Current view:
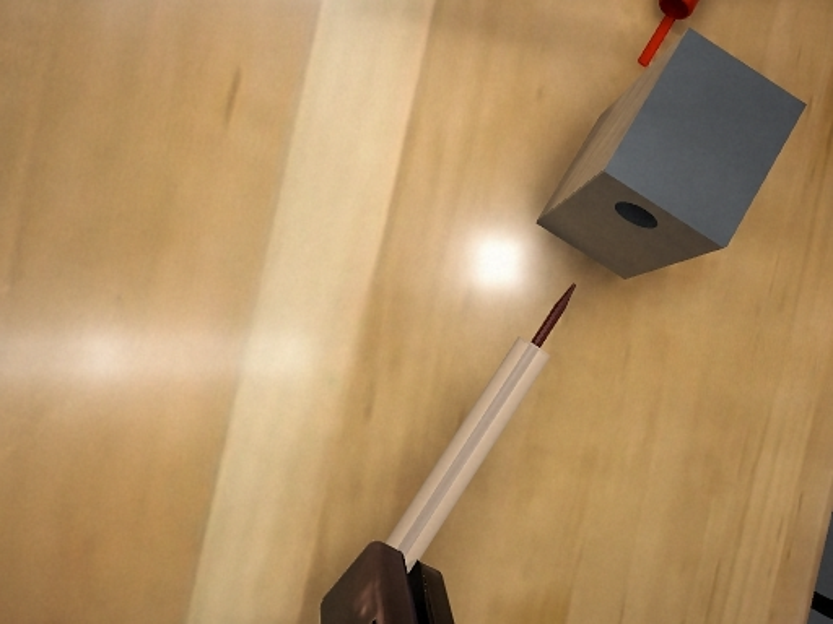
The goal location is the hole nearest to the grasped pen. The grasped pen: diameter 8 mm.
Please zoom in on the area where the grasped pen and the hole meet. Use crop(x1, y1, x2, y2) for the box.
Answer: crop(440, 120, 740, 420)
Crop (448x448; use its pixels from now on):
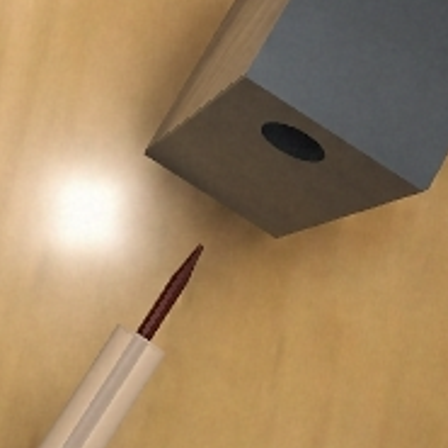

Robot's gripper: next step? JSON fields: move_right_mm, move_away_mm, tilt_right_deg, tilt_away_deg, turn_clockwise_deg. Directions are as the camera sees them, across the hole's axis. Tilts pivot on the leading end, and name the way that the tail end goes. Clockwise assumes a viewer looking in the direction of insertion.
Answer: {"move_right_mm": 3.8, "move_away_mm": -5.4, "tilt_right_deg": 2, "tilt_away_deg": -4, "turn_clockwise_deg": 0}

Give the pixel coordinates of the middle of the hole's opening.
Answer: (292, 142)

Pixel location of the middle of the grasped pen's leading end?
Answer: (201, 245)

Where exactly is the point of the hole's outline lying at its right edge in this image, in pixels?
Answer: (324, 158)

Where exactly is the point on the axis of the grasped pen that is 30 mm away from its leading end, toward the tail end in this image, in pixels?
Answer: (88, 421)

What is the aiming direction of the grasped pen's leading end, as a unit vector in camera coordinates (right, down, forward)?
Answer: [0.55, -0.83, 0.04]

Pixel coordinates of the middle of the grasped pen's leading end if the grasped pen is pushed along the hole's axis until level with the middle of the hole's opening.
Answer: (261, 142)
